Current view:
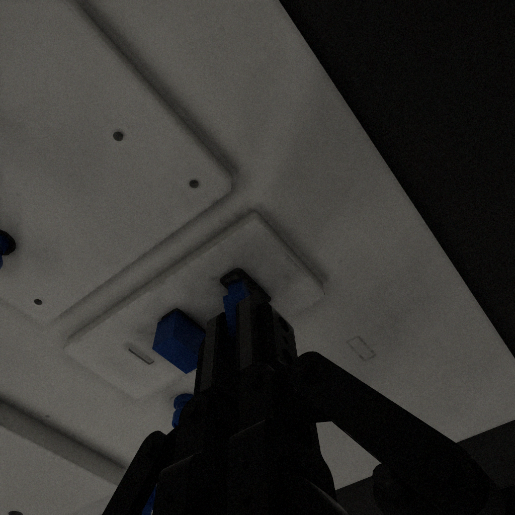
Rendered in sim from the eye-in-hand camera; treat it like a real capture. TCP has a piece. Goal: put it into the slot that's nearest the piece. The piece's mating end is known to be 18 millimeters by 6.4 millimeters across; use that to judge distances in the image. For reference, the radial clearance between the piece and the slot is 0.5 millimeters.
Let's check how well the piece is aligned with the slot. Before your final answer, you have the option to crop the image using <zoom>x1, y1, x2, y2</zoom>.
<zoom>180, 250, 280, 350</zoom>
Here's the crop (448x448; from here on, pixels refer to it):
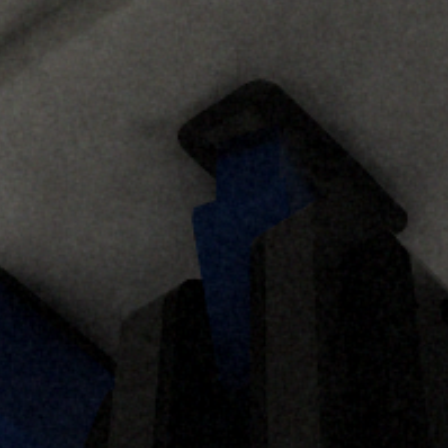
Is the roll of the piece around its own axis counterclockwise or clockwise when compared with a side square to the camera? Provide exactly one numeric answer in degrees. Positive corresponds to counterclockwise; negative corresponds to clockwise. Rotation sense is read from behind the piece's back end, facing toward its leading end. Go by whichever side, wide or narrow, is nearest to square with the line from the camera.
24
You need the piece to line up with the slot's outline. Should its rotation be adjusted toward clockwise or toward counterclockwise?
It should be adjusted toward counterclockwise.
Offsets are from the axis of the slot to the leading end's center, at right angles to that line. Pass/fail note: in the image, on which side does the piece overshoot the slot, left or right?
Left
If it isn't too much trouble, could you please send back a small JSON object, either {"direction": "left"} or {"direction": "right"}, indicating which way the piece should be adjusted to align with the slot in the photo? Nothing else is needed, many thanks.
{"direction": "right"}
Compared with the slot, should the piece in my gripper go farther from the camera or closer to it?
It should go closer to the camera.
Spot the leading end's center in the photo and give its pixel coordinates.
(287, 197)
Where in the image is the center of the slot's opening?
(295, 179)
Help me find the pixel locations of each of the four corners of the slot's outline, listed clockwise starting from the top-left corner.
(200, 137), (261, 97), (387, 220), (326, 256)
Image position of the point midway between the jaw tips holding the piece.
(292, 369)
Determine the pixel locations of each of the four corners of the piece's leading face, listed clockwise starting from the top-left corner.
(216, 143), (278, 120), (354, 250), (295, 270)
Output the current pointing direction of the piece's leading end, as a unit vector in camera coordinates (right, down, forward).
[-0.03, -0.59, 0.80]
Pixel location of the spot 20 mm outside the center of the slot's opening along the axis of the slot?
(296, 326)
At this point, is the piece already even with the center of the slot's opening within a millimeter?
Yes
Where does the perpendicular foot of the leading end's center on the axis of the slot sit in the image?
(295, 181)
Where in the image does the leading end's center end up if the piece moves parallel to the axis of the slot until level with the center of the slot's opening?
(287, 195)
